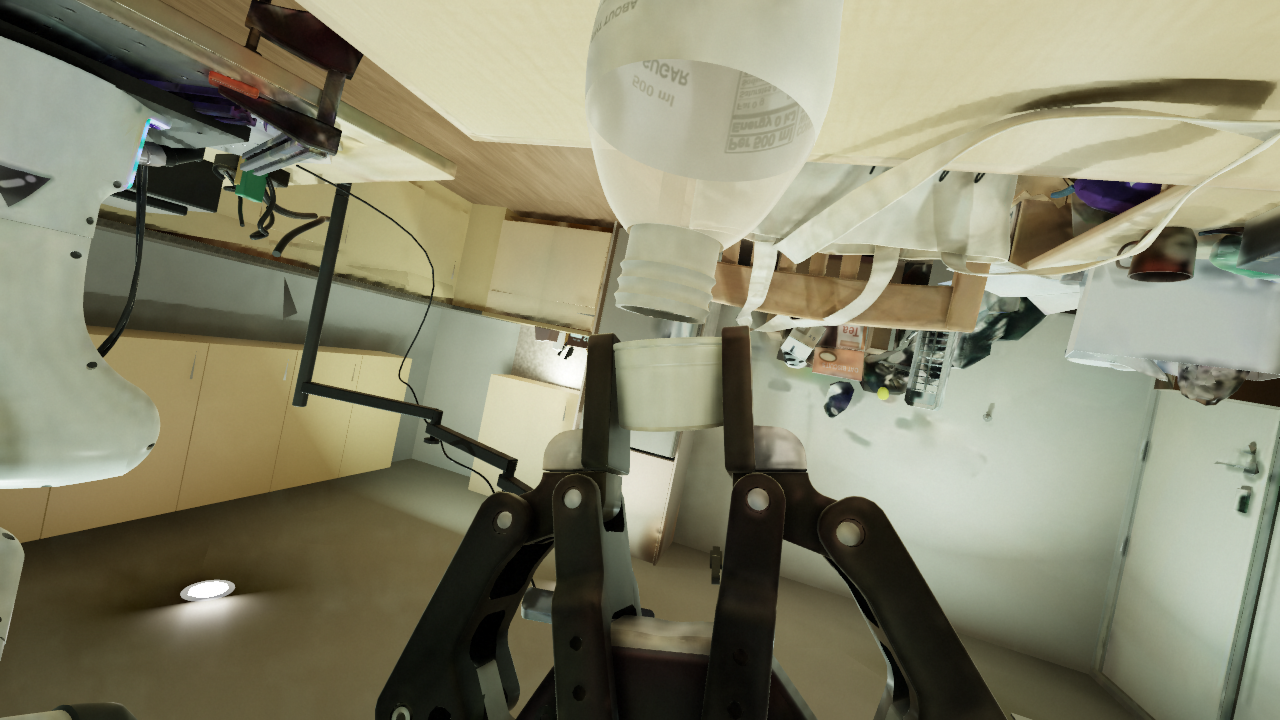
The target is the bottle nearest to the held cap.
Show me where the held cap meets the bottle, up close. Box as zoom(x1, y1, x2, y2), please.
zoom(540, 280, 740, 480)
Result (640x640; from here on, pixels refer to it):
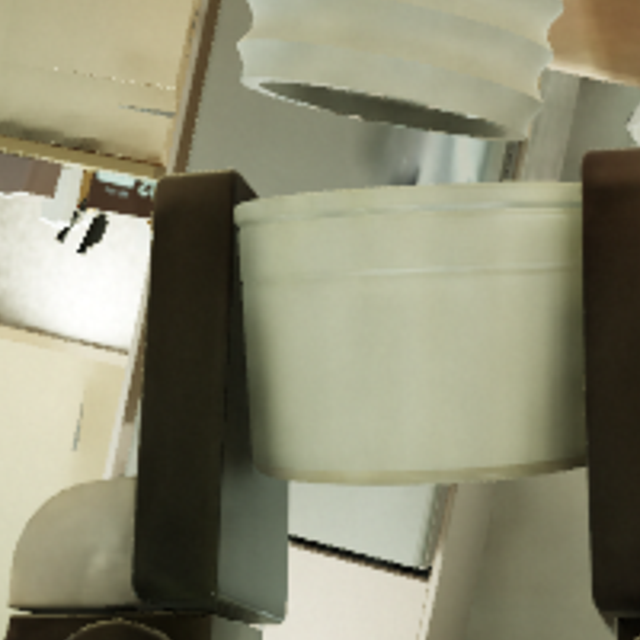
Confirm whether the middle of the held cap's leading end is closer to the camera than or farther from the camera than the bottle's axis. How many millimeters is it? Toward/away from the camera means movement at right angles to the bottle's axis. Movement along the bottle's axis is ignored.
Can't tell exactly from this view: probably between 3 mm closer and 9 mm farther. A closer look or another angle would help.
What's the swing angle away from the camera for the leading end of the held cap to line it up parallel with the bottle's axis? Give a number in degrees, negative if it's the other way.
-1
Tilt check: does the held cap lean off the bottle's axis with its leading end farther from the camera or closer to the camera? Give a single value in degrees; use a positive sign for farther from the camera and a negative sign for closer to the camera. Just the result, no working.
1
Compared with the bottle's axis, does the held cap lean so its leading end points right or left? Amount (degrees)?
Left, 14°
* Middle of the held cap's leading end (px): (416, 197)
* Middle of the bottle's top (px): (382, 110)
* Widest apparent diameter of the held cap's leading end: 371 px
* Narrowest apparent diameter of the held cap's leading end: 23 px
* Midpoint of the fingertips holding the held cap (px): (424, 194)
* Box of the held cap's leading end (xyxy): [232, 181, 603, 211]
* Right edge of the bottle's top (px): (527, 139)
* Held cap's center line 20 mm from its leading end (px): (427, 426)
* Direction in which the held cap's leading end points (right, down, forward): [-0.05, -1.00, 0.03]
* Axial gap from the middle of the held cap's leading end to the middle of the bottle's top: 7 mm
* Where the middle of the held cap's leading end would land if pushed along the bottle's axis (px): (431, 123)
